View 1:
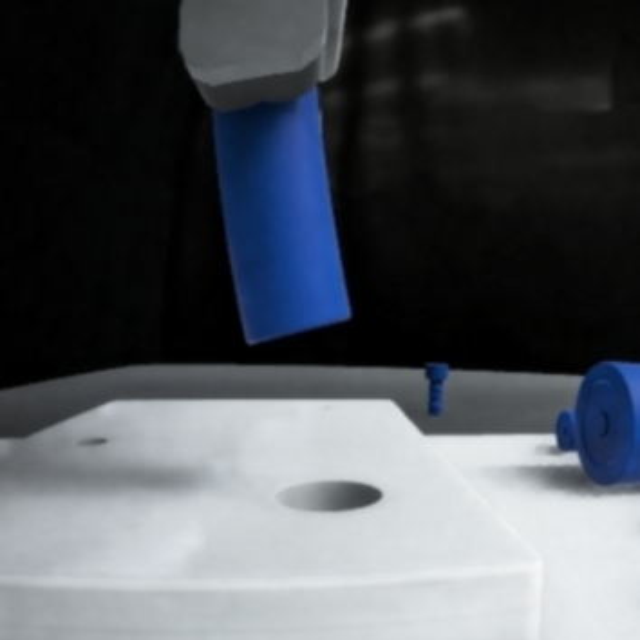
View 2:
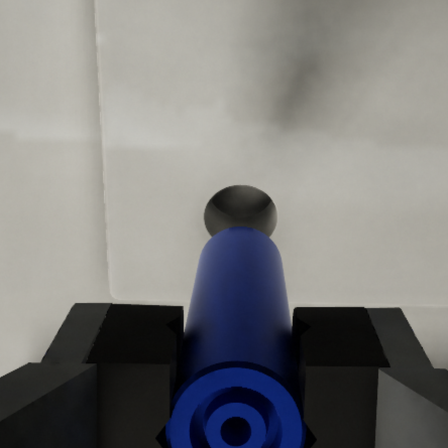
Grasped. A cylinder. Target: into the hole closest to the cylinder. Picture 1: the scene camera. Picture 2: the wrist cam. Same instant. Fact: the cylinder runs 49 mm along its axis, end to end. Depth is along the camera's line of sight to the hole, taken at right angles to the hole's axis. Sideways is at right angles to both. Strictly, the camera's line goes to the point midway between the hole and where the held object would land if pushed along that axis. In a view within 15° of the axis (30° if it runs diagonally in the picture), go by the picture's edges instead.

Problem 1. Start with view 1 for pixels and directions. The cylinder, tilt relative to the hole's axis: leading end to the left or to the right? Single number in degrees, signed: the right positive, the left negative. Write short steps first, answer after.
Leading end at [299, 331]
30 mm back along its center line: [268, 136]
If it were straight, that would be at [318, 133]
The difference has a component of 49.9 px to the left
At about 6.49 px/mm, that's 49.9 / 6.49 = 7.7 mm
Its rear end leans asin(7.7 / 30) = 15° that way, so its leading end points to the right
Final answer: +15
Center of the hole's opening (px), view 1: [328, 494]
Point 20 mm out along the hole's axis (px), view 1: [328, 362]
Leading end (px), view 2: [240, 266]
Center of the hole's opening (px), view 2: [240, 217]
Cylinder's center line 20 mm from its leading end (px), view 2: [239, 314]
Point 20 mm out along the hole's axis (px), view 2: [240, 272]
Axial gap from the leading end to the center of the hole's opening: 24.4 mm
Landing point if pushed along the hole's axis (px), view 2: [241, 200]
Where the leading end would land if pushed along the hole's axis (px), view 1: [299, 494]
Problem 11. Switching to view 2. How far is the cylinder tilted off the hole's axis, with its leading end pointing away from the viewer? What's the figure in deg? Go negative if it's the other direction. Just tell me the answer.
+15
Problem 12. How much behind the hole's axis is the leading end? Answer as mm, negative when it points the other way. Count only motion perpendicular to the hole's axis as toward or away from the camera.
-4.5
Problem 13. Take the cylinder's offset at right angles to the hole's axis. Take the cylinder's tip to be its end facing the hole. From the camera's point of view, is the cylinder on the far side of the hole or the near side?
The near side
